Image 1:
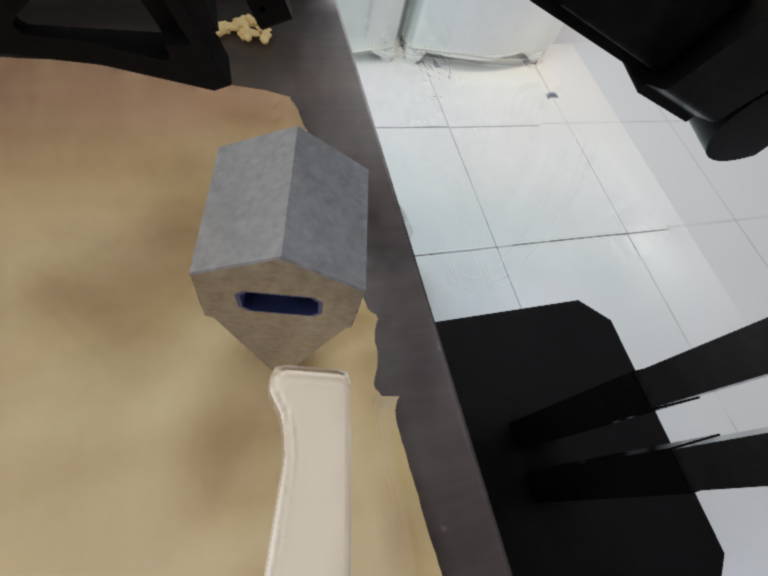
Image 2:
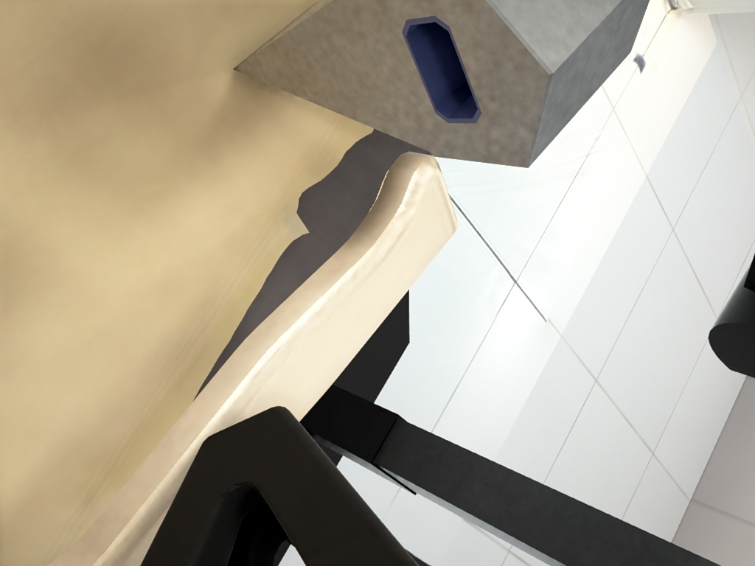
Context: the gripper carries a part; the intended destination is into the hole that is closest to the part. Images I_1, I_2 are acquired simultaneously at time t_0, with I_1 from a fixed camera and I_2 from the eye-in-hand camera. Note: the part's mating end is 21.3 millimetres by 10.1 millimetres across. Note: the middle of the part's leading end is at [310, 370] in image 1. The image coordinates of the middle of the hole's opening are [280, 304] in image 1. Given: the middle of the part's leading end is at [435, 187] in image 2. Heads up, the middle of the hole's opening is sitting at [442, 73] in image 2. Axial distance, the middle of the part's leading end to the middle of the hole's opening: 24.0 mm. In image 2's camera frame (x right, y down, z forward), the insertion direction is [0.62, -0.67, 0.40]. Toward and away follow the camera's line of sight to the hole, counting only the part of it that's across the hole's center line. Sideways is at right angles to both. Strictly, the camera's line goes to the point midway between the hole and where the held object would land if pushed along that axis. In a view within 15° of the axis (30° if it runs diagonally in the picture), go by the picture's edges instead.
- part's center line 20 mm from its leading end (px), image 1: [306, 450]
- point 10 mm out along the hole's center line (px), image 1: [276, 334]
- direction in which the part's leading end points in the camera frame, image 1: [-0.03, -0.88, 0.48]
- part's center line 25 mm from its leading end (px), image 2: [359, 273]
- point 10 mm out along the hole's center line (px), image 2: [414, 99]
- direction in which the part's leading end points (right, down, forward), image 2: [0.60, -0.70, 0.40]
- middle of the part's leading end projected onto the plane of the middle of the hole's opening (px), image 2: [502, 116]
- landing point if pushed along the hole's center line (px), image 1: [317, 289]
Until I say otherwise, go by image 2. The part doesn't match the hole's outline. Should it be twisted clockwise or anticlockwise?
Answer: anticlockwise
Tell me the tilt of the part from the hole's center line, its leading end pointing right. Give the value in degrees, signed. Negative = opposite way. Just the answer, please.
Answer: -2
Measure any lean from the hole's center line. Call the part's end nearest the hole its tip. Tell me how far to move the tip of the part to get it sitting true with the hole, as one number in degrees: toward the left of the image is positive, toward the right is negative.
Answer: -2°
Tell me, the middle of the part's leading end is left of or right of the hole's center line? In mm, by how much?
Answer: 15.6 mm right
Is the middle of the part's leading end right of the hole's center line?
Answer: yes
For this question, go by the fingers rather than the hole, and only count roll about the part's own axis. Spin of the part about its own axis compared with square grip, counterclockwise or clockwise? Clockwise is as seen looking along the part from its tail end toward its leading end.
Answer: clockwise
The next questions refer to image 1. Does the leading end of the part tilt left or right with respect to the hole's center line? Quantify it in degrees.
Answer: 1° left
